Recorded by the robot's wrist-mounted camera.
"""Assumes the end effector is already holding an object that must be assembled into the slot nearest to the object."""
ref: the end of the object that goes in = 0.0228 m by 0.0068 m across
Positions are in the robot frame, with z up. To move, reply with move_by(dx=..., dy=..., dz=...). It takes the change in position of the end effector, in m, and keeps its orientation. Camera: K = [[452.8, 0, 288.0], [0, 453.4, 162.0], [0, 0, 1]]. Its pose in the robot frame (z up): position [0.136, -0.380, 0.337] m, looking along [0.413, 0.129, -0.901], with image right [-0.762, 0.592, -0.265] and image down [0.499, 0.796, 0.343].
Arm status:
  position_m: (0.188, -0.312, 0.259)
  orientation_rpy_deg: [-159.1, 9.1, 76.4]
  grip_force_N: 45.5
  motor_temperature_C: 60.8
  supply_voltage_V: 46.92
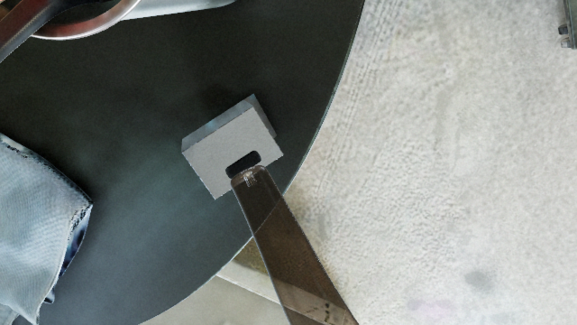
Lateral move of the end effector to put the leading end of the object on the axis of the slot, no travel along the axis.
move_by(dx=0.000, dy=0.002, dz=-0.001)
